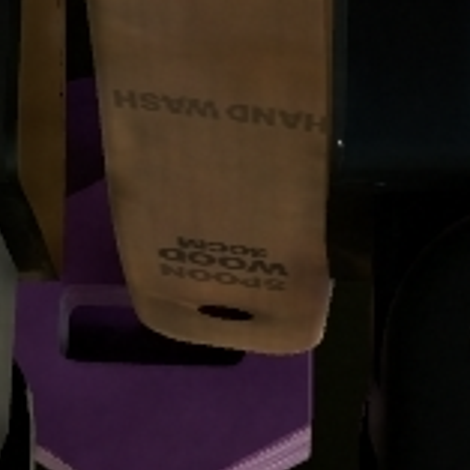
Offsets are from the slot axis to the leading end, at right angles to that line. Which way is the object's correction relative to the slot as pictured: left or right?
Left
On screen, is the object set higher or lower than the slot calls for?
lower
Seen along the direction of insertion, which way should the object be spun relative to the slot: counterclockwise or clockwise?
It should be spun counterclockwise.
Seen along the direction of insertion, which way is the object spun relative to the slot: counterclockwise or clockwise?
It's spun clockwise.
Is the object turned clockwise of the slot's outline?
Yes.
